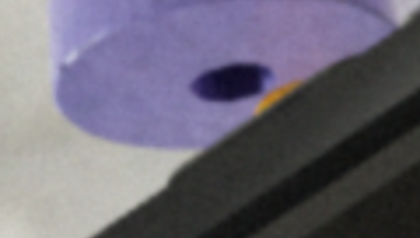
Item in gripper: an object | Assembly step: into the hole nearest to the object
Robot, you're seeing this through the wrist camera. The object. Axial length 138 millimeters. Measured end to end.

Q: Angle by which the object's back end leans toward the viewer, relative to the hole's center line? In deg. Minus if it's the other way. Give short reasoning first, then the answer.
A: If it were straight, the object would be seen about 67° from end-on
It's seen about 67° from end-on
Its back end leans 67 - 67 = 0°
Answer: 0

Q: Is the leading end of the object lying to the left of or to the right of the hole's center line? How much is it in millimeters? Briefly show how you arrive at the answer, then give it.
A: Leading end at (284, 96), hole at (233, 83)
Gap along the axis ≈ 3.0 mm
Pushed straight in, it lands at (281, 79)
Its miss has a component of 48.0 px to the right
Scale that way ≈ 6.37 px/mm
Offset = 48.0 / 6.37 = 7.5 mm
Answer: Right, 7.5 mm

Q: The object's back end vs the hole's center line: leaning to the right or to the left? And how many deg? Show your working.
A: Leading end at (284, 96)
10 mm back along its center line: (311, 150)
If it were straight, that would be at (294, 155)
The difference has a component of 18.0 px to the right
At about 6.54 px/mm, that's 18.0 / 6.54 = 2.8 mm
Its back end leans asin(2.8 / 10) = 16° that way, so its leading end points to the left
Answer: Right, 16°

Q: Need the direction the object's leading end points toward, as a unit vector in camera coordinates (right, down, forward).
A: [-0.44, -0.80, 0.41]

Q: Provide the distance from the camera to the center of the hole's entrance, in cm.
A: 16.2 cm
